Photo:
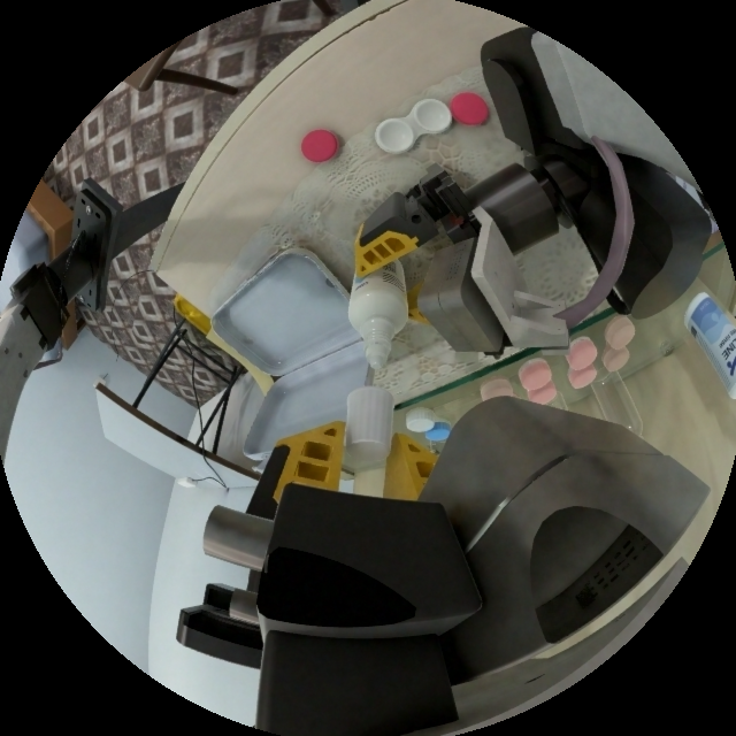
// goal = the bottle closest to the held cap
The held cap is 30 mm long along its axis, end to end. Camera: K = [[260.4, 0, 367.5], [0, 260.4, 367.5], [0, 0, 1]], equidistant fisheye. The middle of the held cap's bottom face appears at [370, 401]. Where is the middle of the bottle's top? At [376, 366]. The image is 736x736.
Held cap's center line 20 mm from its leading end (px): [369, 434]
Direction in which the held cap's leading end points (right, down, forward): [0.05, -0.68, 0.73]
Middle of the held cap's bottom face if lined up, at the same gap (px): [374, 405]
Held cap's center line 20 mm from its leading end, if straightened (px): [368, 436]
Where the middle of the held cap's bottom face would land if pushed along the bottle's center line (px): [373, 362]
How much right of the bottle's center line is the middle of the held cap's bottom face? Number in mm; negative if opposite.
-2.1
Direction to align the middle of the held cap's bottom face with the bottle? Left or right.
Right
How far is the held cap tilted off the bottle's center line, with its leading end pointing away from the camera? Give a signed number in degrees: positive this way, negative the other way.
+6
